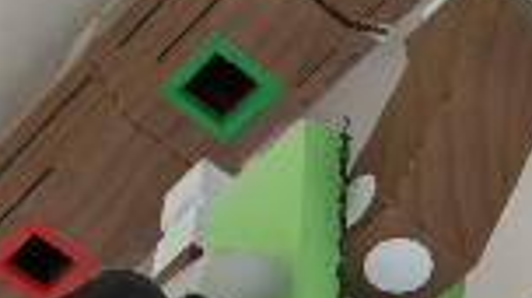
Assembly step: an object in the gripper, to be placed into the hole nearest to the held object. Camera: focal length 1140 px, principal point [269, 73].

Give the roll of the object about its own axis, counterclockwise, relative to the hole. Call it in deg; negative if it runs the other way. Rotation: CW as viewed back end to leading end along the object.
1
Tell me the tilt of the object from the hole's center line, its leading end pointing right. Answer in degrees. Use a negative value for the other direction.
0
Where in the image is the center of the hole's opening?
[219, 88]
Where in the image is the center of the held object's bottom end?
[208, 183]
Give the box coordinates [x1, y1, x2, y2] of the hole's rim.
[176, 50, 263, 125]
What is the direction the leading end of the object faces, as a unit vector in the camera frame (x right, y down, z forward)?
[0.02, -0.49, 0.87]
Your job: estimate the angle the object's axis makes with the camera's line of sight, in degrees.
35
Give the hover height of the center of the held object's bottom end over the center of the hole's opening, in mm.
34
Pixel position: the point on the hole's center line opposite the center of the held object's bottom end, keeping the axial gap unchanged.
[209, 175]
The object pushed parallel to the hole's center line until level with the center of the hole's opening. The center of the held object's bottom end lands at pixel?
[219, 96]
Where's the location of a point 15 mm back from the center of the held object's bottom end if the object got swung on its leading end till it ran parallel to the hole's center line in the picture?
[202, 229]
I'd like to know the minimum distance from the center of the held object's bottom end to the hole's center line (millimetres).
2
